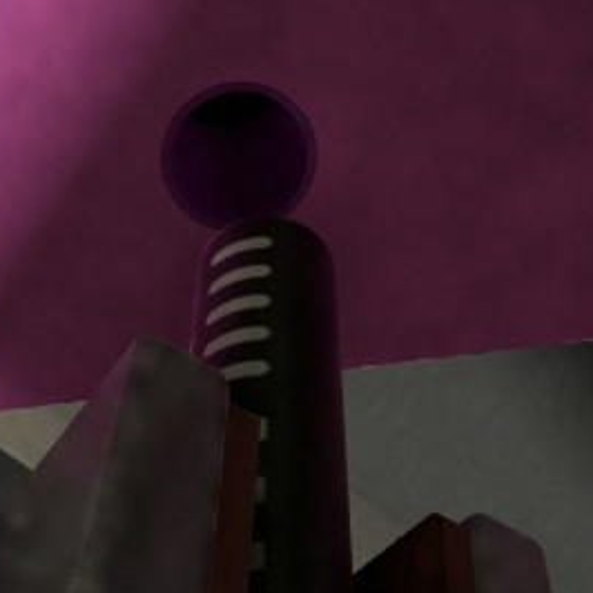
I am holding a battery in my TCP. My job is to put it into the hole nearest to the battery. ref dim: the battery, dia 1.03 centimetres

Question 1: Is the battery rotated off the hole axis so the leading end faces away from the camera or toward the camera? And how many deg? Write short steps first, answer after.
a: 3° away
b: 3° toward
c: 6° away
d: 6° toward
Leading end at [267, 272]
30 mm back along its center line: [259, 573]
If it were straight, that would be at [311, 526]
The difference has a component of 41.2 px away from the camera
At about 14.01 px/mm, that's 41.2 / 14.01 = 2.9 mm
Its tail end leans asin(2.9 / 30) = 6° that way, so its leading end points toward the camera
Answer: d
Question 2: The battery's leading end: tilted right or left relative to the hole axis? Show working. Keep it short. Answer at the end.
Leading end at [267, 272]
30 mm back along its center line: [259, 573]
If it were straight, that would be at [311, 526]
The difference has a component of 60.0 px left
At about 18.4 px/mm, that's 60.0 / 18.4 = 3.3 mm
Its tail end leans asin(3.3 / 30) = 6° that way, so its leading end points right
Answer: right
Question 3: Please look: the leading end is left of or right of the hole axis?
right
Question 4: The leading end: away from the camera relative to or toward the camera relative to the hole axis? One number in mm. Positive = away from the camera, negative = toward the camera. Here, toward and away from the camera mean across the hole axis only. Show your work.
Leading end at [267, 272], hole at [239, 159]
Gap along the axis ≈ 27.5 mm
Pushed straight in, it lands at [243, 138]
Its miss has a component of 20.5 px toward the camera
Scale that way ≈ 10.25 px/mm
Offset = 20.5 / 10.25 = 2.0 mm
Answer: -2.0
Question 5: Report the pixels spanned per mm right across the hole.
10.6
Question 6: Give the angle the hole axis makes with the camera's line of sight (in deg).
22°
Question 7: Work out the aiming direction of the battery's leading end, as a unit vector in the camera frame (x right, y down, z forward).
[0.04, -0.67, 0.74]
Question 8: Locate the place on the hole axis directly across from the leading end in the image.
[261, 297]
